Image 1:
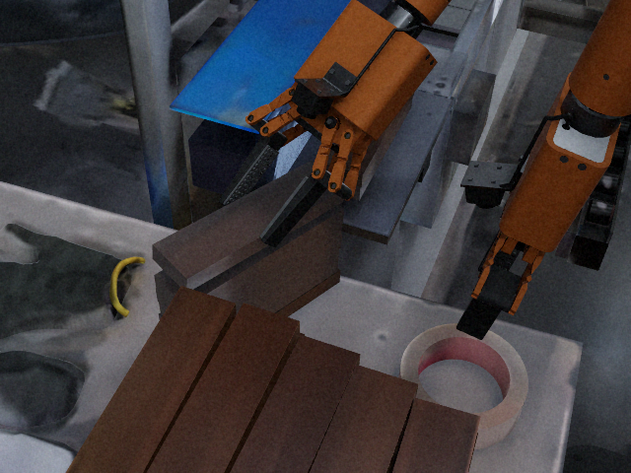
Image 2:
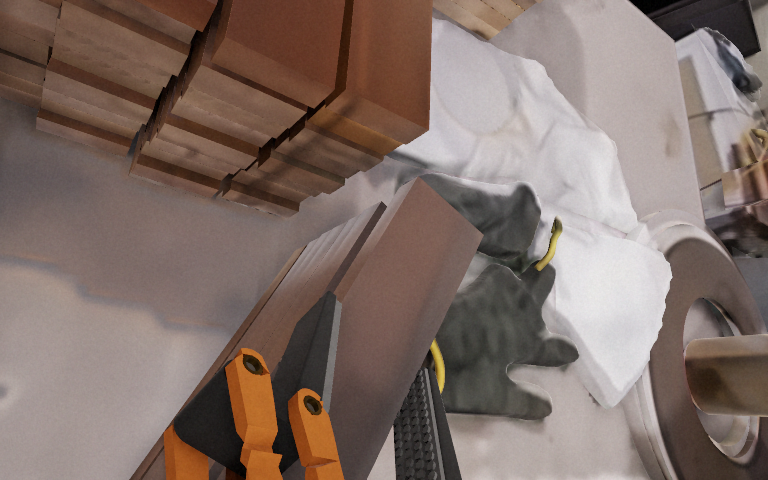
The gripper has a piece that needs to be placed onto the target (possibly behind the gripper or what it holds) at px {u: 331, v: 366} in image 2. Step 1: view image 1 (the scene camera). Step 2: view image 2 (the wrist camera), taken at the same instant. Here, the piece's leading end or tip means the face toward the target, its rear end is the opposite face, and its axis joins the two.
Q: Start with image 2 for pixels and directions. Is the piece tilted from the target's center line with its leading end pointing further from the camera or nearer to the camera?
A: further
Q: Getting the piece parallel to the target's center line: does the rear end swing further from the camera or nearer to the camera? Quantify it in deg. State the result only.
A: further, 6°
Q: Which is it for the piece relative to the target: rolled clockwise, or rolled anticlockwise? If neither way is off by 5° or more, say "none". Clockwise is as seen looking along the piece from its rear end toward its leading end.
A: none
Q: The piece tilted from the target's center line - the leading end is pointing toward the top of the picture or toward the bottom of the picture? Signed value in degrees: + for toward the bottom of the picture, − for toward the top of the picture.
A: -1
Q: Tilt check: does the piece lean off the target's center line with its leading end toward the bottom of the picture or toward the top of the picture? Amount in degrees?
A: up, 1°
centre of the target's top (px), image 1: [252, 240]
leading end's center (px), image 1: [252, 229]
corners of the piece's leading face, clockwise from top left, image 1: [152, 258], [309, 174], [343, 202], [186, 293]
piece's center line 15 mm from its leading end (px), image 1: [253, 216]
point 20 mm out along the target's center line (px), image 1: [252, 224]
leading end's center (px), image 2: [347, 365]
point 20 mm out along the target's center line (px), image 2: [355, 365]
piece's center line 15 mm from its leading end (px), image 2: [364, 364]
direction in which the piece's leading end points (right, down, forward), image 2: [-0.49, 0.23, 0.84]
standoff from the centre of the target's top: 14.4 mm
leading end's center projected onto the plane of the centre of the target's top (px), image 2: [331, 366]
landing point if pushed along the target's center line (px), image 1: [253, 240]
